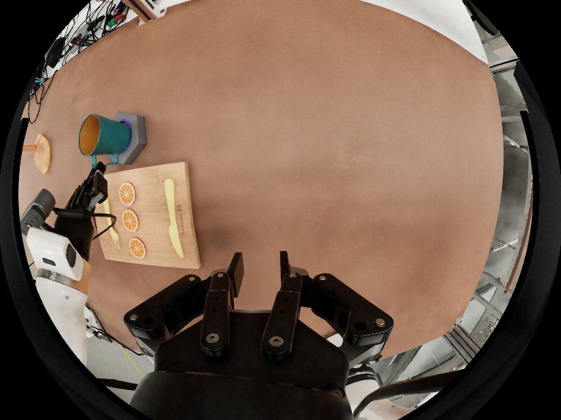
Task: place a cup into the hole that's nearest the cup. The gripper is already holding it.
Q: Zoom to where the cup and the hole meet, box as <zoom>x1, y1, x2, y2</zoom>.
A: <zoom>60, 100, 160, 200</zoom>
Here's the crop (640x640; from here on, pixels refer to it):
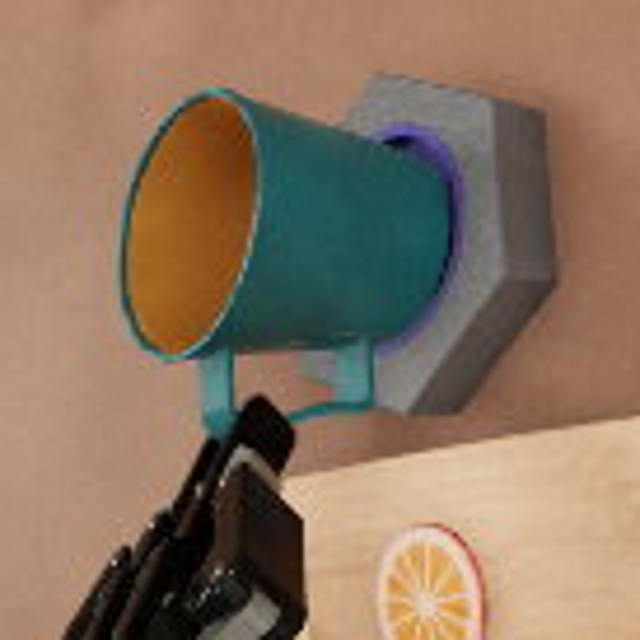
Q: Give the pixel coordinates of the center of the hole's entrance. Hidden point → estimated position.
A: [384, 238]
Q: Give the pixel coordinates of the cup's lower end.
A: [385, 249]
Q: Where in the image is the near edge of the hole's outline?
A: [453, 246]
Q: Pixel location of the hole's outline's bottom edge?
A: [367, 343]
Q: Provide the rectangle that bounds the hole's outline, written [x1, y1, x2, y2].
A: [320, 136, 455, 343]
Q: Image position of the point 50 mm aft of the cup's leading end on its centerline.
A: [288, 236]
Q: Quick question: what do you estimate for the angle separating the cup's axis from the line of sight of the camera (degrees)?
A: 46 degrees
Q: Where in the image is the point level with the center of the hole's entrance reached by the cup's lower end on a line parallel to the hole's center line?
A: [391, 250]
